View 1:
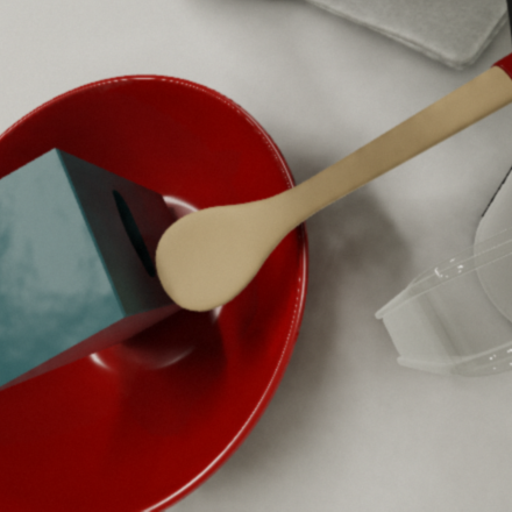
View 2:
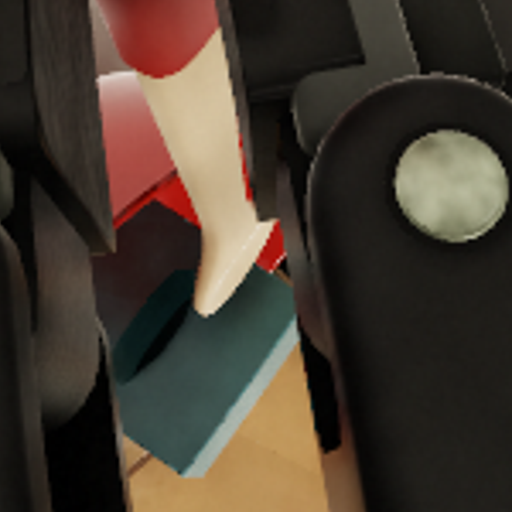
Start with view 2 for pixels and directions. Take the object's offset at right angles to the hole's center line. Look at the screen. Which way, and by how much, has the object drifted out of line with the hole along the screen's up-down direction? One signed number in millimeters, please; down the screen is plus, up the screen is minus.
-12 mm
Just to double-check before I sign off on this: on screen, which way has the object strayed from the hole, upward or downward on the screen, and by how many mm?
Upward, 12 mm
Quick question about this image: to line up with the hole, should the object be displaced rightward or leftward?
It should be displaced leftward.
